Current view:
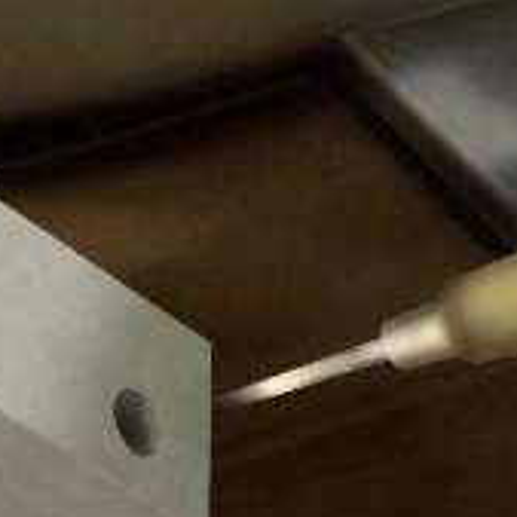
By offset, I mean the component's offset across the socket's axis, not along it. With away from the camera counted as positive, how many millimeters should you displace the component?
-8.9 mm
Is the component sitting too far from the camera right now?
Yes
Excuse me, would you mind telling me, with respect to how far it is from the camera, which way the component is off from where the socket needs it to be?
Too far from the camera
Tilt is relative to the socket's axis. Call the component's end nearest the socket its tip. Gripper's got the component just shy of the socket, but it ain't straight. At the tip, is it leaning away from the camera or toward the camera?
Toward
